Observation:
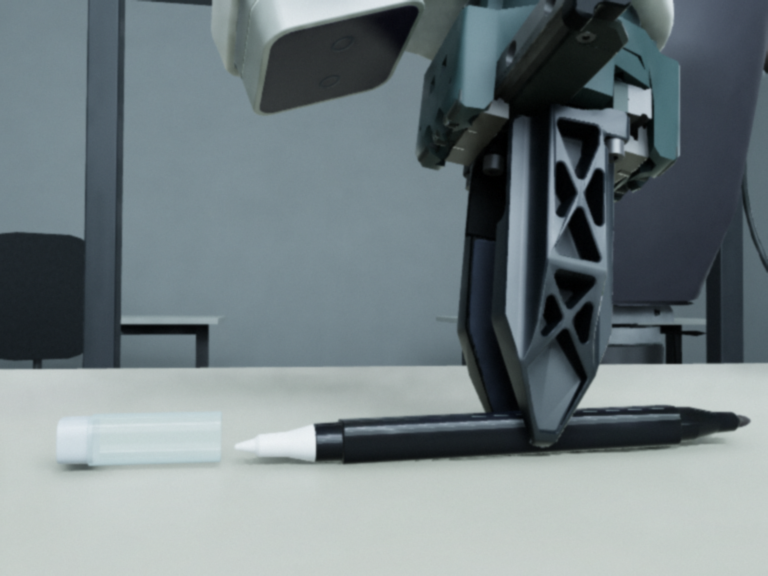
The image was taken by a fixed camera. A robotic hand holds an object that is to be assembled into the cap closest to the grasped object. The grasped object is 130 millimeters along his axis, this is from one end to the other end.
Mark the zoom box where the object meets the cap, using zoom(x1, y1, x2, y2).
zoom(150, 320, 350, 520)
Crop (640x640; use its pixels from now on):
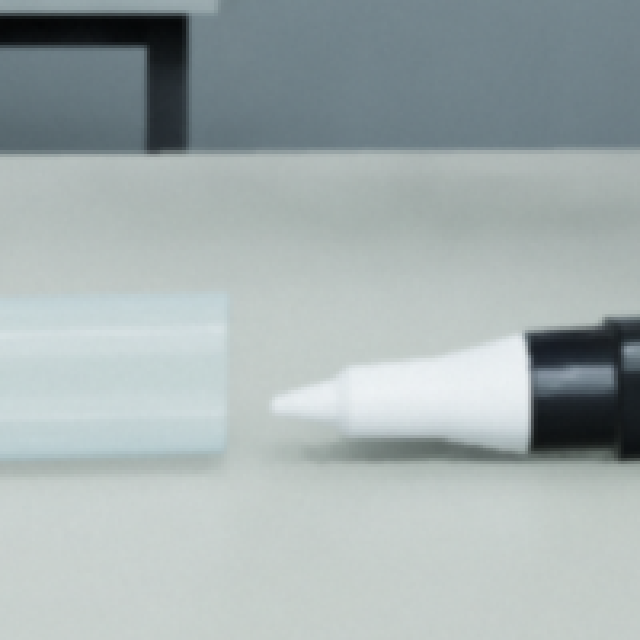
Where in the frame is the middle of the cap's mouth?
(228, 371)
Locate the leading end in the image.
(267, 406)
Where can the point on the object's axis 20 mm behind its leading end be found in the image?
(561, 391)
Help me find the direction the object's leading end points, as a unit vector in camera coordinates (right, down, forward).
[-0.97, 0.00, -0.23]
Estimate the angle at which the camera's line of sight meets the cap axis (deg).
89°
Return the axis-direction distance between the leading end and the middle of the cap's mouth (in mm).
2.7 mm
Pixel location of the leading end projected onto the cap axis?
(268, 370)
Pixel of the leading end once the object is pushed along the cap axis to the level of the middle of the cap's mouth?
(226, 407)
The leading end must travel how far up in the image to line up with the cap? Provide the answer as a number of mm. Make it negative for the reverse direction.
2.4
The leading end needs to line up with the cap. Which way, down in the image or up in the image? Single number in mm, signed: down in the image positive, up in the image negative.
-2.4
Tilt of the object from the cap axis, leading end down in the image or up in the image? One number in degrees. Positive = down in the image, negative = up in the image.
1
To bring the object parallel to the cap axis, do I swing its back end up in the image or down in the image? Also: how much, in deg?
down, 1°
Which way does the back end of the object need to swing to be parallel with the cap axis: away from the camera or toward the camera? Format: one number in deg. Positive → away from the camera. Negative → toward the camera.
-1
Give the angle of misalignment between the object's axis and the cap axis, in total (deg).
2°
